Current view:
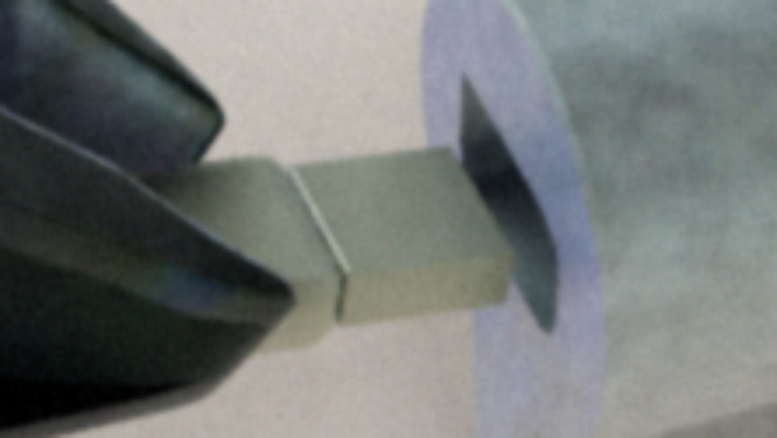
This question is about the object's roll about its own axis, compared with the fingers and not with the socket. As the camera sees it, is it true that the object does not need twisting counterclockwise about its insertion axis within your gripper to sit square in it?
Yes
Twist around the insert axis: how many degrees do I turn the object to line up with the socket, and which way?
4°, clockwise
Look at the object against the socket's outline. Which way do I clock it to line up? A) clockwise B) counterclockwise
A
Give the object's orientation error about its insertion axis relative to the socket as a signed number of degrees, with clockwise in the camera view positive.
-4°
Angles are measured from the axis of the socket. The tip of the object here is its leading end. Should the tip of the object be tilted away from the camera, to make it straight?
No
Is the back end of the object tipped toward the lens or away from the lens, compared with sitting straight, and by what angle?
Toward the lens, 6°
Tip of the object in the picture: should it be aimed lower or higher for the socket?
higher
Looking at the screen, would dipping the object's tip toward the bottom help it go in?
No
